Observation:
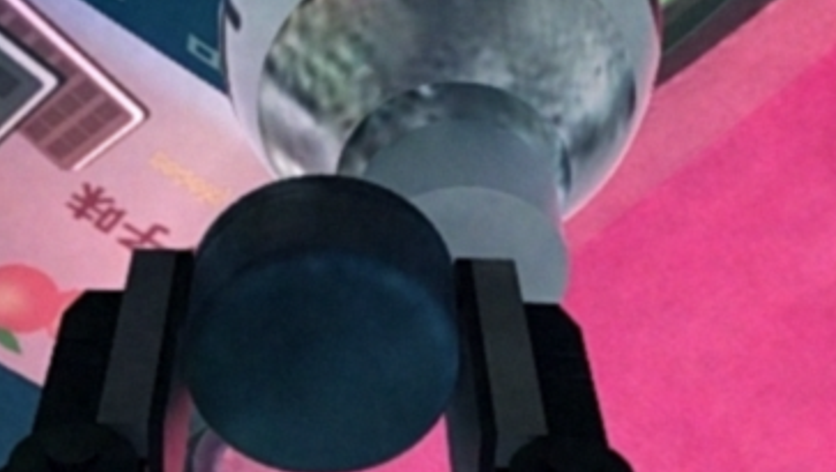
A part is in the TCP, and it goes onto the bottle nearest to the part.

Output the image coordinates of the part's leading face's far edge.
(329, 397)

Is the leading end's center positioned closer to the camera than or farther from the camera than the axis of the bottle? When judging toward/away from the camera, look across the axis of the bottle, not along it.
Closer

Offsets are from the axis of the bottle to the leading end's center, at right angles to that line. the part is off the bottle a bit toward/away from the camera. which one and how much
toward, 6 mm

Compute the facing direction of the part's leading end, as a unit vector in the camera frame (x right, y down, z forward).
[-0.01, -0.50, 0.87]

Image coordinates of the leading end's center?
(322, 288)

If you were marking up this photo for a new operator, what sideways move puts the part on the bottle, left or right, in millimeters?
Right, 17 mm

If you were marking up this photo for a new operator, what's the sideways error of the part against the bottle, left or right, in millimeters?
Left, 17 mm

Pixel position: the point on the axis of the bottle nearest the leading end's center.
(466, 322)

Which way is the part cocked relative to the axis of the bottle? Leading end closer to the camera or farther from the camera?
Farther

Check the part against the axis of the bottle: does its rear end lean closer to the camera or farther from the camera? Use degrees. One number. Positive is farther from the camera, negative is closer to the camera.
-5

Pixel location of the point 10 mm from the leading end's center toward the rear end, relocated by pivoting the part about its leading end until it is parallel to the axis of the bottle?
(322, 341)

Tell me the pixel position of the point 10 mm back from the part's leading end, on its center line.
(321, 335)

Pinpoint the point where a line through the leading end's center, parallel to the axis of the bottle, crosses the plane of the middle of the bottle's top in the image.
(322, 242)

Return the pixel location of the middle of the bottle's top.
(461, 275)
